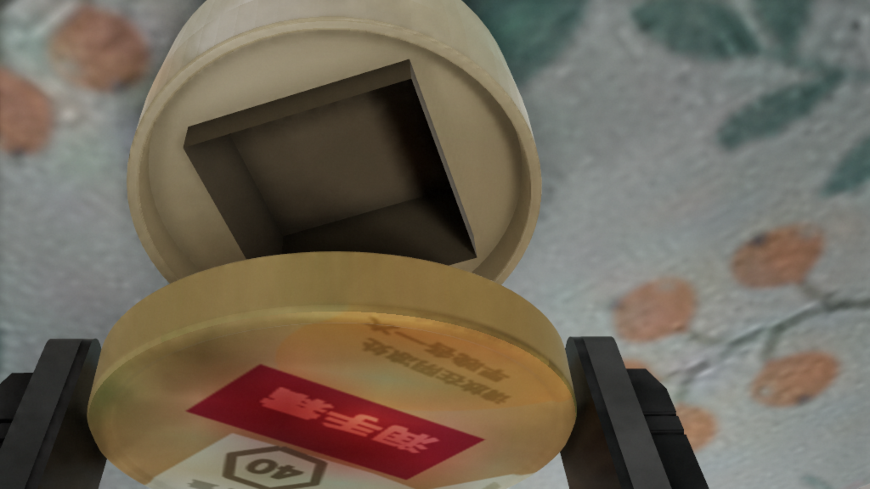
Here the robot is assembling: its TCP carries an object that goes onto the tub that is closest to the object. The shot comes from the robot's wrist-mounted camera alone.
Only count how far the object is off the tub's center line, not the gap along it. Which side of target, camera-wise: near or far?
Far.
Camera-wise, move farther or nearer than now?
Nearer
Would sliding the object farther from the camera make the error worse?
Yes
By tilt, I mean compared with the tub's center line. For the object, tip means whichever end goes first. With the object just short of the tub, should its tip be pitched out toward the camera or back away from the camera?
Back away from the camera
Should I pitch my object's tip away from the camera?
Yes.
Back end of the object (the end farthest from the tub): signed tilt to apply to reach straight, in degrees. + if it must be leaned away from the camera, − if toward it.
-15.3°
